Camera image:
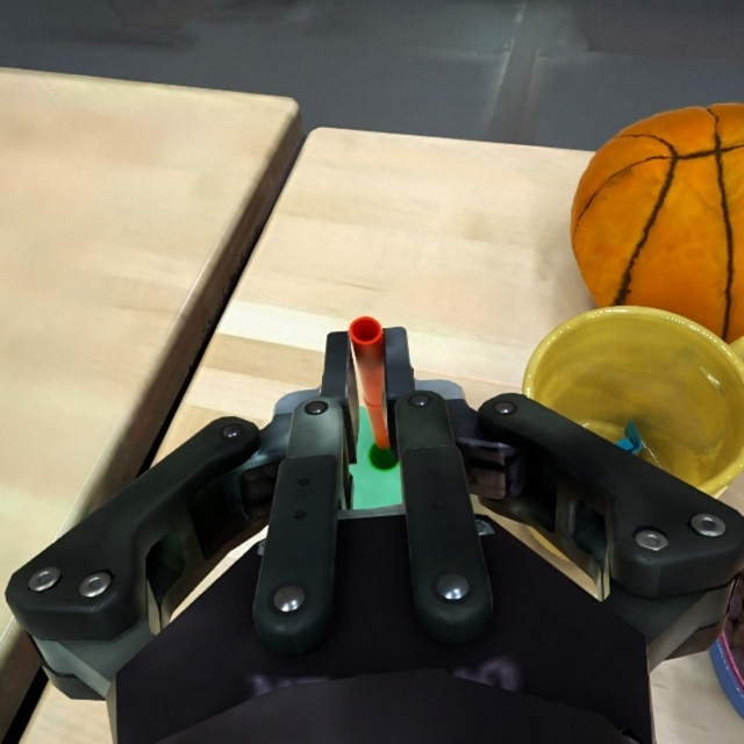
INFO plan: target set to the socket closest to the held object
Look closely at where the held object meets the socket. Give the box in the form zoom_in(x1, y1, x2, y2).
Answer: zoom_in(320, 380, 440, 500)
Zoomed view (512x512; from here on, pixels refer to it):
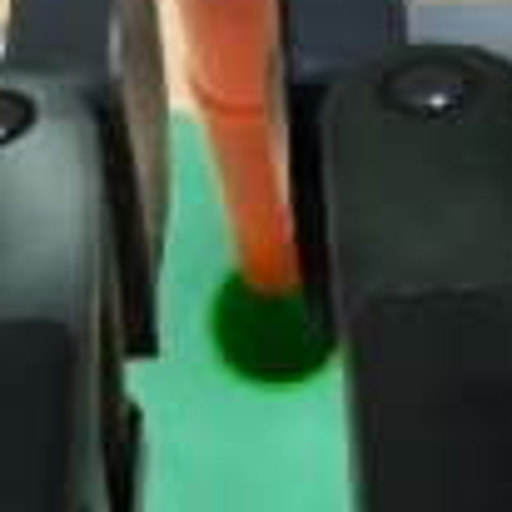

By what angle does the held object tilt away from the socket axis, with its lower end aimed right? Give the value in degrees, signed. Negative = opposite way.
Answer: -1

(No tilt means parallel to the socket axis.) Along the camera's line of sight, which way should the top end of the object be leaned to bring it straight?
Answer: Away from the camera

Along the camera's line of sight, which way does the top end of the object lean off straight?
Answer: Toward the camera

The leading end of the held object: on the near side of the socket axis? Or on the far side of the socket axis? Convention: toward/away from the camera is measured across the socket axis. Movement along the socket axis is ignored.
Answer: Far side

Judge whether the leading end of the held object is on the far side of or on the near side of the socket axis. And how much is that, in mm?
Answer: Far side, 7 mm
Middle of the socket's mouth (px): (279, 318)
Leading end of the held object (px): (274, 249)
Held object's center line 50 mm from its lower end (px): (257, 149)
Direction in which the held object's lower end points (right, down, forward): [0.05, 0.29, 0.96]
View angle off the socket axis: 25°
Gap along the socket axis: 2 mm
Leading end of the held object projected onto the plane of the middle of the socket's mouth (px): (276, 258)
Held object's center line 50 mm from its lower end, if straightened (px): (223, 25)
